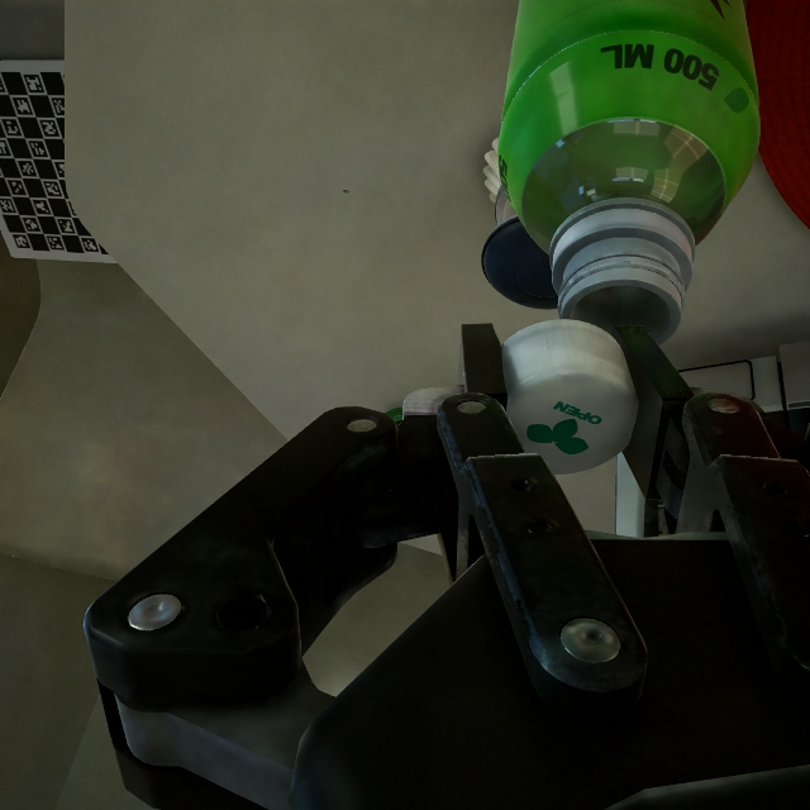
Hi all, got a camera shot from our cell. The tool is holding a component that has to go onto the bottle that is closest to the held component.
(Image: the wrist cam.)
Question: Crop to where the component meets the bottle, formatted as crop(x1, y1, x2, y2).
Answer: crop(370, 140, 770, 540)
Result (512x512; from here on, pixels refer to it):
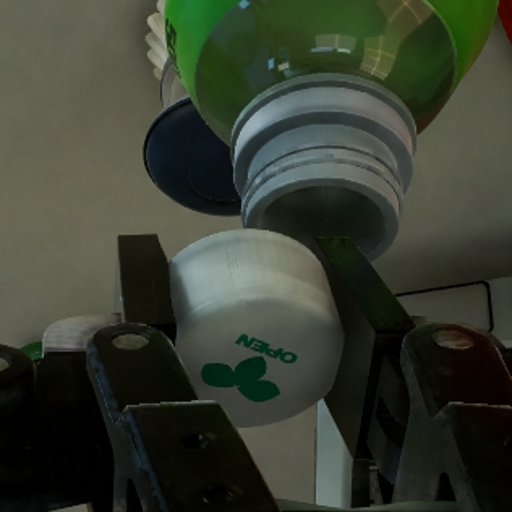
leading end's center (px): (236, 297)
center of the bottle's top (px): (320, 229)
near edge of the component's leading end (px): (233, 225)
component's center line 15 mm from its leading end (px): (249, 358)
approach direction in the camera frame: [0.17, -0.82, 0.55]
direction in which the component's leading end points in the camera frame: [0.01, -0.67, 0.74]
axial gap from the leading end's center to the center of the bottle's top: 12.7 mm
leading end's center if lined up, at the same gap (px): (319, 288)
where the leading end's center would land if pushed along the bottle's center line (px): (241, 240)
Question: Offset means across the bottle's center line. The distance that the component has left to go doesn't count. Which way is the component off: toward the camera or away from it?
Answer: Away from the camera, 3.2 mm.
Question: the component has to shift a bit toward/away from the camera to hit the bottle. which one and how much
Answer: toward, 3.2 mm
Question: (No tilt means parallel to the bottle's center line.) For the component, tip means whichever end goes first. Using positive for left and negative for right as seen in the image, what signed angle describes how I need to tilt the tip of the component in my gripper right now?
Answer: -11°
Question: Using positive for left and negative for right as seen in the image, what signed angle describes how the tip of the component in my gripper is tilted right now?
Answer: 11°
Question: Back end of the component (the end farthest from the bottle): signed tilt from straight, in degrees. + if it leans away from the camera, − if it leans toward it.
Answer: -13°
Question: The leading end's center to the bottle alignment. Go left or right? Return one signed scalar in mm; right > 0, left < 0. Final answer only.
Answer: 13.3
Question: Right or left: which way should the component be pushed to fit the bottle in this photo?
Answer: It should be pushed to the right.
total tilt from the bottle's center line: 17 degrees
